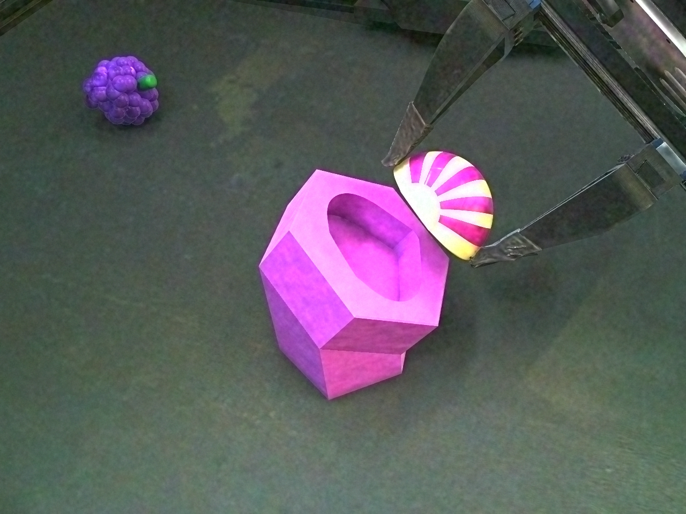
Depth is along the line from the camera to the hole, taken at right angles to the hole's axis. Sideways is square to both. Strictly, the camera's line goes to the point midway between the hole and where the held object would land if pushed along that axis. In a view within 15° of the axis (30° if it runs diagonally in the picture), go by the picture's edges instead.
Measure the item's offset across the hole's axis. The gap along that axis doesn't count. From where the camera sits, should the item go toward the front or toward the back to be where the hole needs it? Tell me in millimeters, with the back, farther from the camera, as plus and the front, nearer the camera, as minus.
-18.4 mm
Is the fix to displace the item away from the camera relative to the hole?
No
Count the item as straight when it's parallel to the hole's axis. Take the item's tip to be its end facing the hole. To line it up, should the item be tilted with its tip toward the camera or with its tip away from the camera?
Tilt it 16° with its tip away from the camera.
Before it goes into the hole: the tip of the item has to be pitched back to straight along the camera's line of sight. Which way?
Away from the lens
